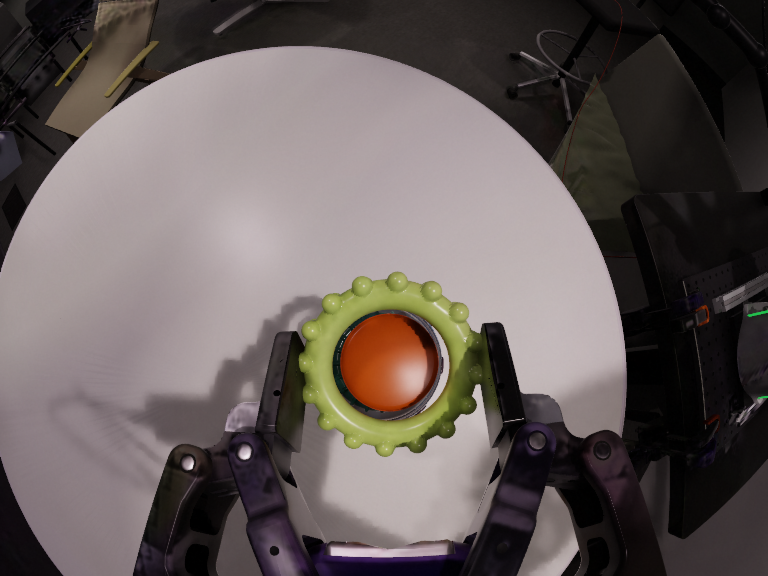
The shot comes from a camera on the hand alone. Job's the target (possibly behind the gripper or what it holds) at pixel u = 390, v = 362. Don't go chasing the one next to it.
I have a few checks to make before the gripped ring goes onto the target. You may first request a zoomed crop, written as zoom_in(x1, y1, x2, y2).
zoom_in(270, 210, 580, 520)
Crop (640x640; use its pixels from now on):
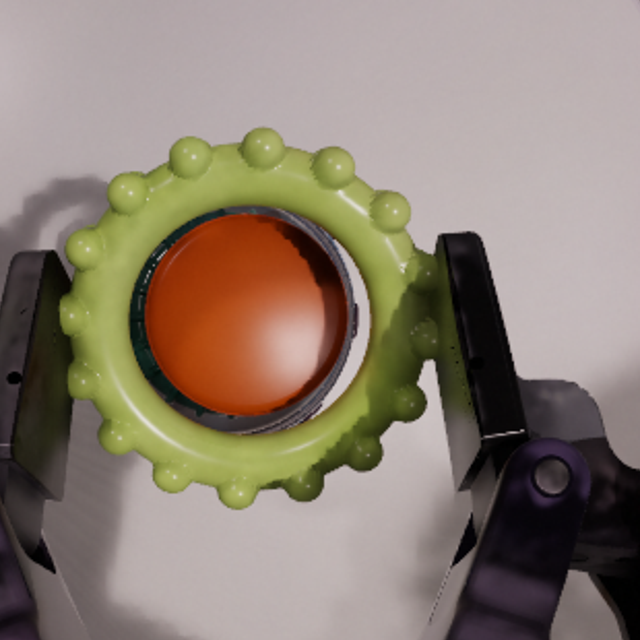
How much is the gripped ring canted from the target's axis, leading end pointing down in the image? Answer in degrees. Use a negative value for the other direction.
-15
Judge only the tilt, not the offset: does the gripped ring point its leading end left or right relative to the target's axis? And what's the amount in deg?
Right, 5 deg
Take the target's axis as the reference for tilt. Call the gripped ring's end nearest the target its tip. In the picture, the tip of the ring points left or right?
right
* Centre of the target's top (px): (249, 315)
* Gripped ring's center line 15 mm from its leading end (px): (249, 339)
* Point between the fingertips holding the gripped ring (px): (245, 245)
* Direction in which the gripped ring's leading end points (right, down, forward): [0.03, -0.04, 1.00]
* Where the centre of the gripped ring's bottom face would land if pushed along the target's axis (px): (246, 315)
